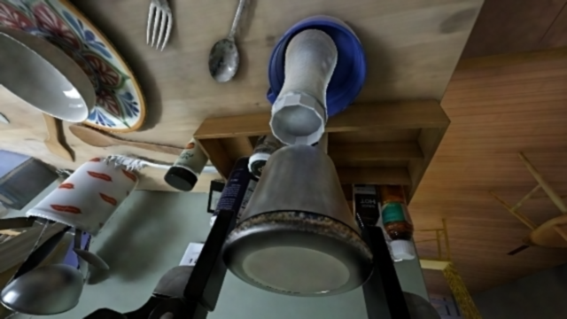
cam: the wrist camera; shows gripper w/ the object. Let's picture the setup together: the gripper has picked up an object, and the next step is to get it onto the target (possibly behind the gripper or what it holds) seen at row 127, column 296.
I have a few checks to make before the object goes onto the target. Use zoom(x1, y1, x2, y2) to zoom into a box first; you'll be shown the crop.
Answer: zoom(140, 9, 450, 319)
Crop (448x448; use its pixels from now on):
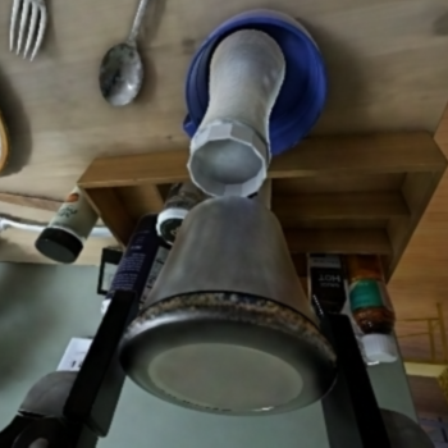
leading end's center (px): (230, 237)
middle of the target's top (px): (226, 171)
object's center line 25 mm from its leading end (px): (228, 279)
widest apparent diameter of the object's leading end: 102 px
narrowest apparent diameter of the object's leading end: 76 px
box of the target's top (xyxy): [187, 135, 266, 199]
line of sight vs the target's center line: 39.0°
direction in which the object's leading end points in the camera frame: [0.10, -0.61, 0.79]
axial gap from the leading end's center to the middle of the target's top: 39.7 mm
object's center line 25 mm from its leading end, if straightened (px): (223, 285)
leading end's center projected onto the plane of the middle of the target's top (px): (238, 183)
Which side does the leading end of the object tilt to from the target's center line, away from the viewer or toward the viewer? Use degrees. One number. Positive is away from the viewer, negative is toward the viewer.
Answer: 10.9
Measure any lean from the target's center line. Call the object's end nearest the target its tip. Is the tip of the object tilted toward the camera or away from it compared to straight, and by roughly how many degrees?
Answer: Away from the camera, 10.9°
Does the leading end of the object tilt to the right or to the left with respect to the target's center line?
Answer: left
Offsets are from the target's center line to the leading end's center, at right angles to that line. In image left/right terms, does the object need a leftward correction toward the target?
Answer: Yes
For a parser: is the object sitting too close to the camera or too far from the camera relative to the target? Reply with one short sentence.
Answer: It is too far from the camera.
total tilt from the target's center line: 11.5°
